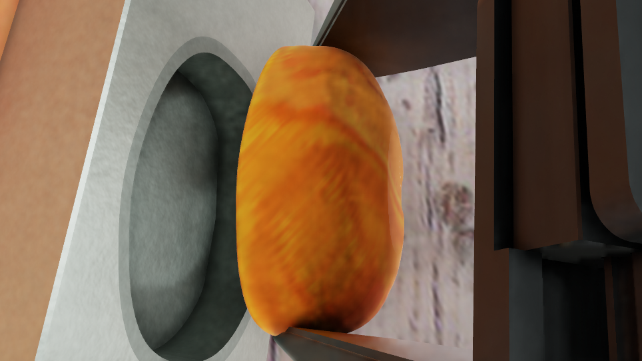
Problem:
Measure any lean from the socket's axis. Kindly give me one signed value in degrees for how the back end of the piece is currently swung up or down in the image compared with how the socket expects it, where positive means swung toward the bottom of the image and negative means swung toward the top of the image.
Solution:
-2°
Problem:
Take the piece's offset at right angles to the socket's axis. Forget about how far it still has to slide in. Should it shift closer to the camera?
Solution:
Yes
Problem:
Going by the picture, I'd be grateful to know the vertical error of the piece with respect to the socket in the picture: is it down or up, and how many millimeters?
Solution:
Up, 4.1 mm
